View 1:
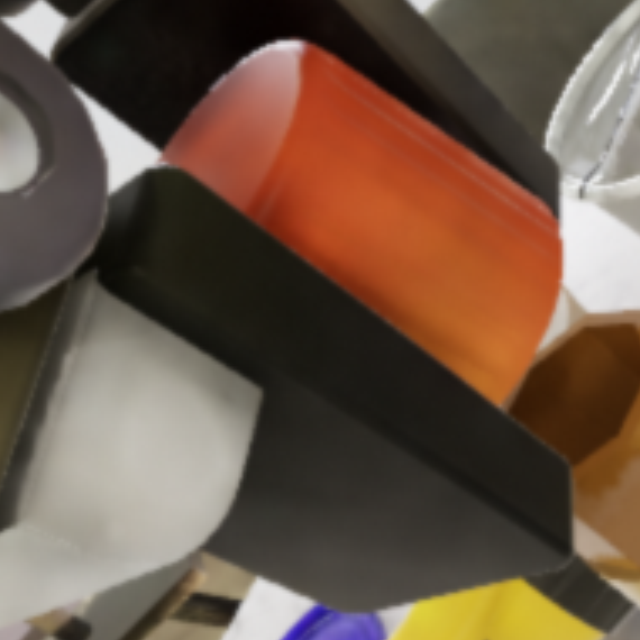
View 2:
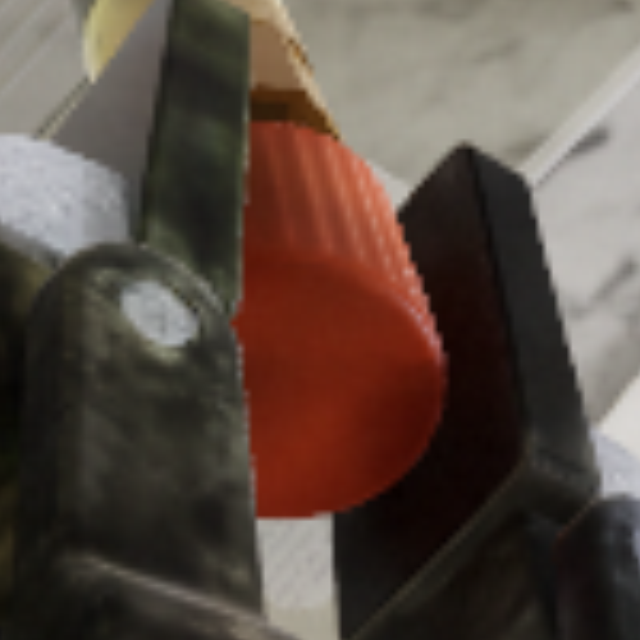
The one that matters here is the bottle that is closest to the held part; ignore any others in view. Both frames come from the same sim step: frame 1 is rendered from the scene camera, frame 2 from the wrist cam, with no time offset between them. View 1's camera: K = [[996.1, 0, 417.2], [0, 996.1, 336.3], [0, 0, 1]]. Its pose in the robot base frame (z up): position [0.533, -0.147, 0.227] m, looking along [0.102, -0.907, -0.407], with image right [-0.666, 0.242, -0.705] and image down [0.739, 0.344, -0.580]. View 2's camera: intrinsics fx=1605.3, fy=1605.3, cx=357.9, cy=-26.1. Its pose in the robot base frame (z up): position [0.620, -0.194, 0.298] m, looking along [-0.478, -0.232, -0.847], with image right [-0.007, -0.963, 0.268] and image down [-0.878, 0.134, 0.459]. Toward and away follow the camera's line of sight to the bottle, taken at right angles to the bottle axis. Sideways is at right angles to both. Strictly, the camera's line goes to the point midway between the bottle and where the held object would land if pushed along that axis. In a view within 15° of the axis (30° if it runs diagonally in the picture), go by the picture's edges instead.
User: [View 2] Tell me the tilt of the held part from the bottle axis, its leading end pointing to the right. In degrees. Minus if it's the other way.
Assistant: 7.5

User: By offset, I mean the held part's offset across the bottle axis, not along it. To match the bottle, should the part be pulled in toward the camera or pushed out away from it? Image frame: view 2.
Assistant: Pushed out

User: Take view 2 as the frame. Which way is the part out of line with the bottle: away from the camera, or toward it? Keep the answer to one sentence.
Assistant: It is out of line toward the camera.

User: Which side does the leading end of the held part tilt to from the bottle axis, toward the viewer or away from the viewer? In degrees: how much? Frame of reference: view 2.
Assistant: 5.5 deg away

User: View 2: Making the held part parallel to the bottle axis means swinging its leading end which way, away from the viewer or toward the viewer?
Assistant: Toward
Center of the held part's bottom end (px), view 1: [443, 327]
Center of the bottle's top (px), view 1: [570, 399]
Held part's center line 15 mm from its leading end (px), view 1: [287, 218]
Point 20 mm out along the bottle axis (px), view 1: [393, 246]
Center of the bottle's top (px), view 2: [241, 170]
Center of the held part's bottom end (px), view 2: [259, 243]
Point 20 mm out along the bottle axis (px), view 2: [293, 314]
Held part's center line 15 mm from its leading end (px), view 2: [272, 361]
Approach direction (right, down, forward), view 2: [-0.27, -0.46, 0.85]
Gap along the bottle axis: 13 mm
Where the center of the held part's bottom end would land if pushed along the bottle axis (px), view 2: [226, 153]
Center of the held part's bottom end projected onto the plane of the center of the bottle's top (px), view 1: [558, 424]

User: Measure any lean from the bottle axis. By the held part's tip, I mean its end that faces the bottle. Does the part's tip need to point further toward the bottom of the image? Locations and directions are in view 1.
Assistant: Yes

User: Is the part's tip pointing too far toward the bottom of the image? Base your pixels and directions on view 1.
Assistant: No

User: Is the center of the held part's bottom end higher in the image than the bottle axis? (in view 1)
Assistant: No

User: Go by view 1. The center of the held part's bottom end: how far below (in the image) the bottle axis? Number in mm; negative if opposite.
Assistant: 2
